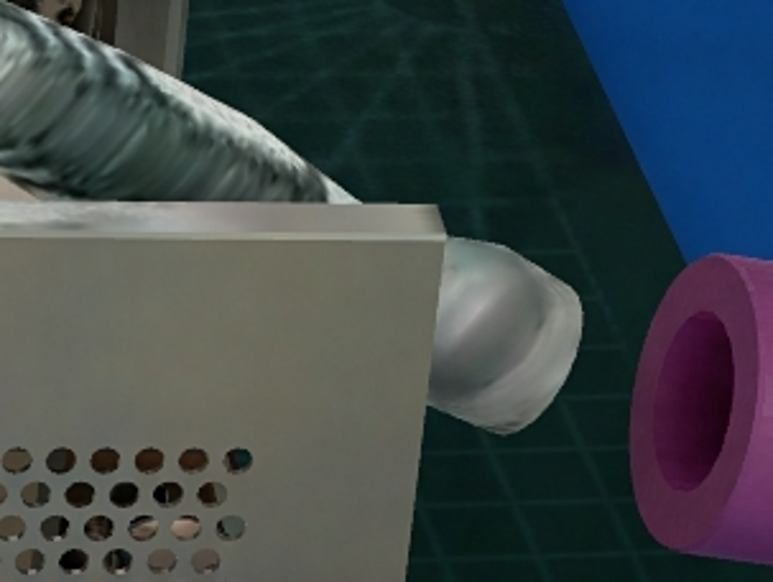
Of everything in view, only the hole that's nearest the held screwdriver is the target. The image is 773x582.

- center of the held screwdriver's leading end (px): (535, 362)
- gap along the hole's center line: 14.7 mm
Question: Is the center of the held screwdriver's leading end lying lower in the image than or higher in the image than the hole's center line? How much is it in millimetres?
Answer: 1.4 mm higher
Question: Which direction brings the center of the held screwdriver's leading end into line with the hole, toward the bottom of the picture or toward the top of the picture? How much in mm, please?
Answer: 1.4 mm down
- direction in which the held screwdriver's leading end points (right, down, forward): [0.78, 0.41, 0.48]
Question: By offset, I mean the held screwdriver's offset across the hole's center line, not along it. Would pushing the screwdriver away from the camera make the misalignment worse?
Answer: Yes
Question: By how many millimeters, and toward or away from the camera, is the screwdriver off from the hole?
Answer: 3.0 mm away from the camera.
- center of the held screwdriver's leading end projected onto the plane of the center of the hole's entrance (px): (681, 384)
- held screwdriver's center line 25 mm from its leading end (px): (315, 248)
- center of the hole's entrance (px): (693, 401)
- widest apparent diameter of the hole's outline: 183 px
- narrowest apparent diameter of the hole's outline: 77 px
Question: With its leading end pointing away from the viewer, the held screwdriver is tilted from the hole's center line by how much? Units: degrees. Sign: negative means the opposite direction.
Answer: 7
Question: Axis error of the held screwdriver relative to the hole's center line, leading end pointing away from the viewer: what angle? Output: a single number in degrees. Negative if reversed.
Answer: 7
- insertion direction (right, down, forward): [0.91, 0.14, 0.40]
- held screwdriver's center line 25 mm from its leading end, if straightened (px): (280, 324)
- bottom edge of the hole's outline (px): (679, 494)
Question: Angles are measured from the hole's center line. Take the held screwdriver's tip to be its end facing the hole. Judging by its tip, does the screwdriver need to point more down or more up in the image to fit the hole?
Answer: up
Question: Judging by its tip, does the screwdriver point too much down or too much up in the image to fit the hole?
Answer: down
